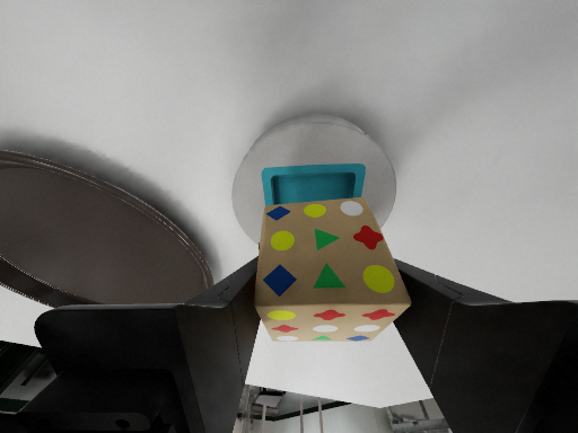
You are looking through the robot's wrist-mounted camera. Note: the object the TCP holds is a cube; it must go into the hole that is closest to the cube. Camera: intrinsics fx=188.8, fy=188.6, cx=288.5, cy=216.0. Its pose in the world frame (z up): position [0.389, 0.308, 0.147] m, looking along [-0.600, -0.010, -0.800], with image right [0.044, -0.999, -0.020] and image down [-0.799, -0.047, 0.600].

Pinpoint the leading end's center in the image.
(314, 232)
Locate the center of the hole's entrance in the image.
(312, 209)
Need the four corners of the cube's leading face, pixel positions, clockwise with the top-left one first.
(264, 204), (365, 195), (352, 253), (279, 257)
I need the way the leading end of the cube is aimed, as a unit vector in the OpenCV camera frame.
[0.01, -0.71, 0.70]
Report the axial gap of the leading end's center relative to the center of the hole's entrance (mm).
25.1 mm
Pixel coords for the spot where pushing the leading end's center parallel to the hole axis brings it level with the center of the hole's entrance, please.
(311, 210)
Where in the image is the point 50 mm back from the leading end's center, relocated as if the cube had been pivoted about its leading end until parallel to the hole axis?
(324, 306)
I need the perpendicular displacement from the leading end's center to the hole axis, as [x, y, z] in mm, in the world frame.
[0.9, -0.1, 0.0]
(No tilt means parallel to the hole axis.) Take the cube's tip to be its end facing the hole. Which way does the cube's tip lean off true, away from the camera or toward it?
Toward
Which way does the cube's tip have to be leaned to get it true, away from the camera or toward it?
Away
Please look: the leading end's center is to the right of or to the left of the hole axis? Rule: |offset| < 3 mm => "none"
none
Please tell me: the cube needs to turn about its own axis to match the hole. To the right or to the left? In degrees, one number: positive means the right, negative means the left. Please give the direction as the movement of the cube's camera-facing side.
+3
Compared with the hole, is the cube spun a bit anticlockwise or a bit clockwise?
anticlockwise
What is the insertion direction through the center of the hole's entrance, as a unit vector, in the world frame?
[0.00, 0.00, -1.00]
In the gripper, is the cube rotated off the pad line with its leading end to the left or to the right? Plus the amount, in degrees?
0°
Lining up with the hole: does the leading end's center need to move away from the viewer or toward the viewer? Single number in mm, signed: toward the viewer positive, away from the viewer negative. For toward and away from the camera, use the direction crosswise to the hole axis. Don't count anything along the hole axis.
+0.8
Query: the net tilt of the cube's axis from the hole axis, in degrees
8°
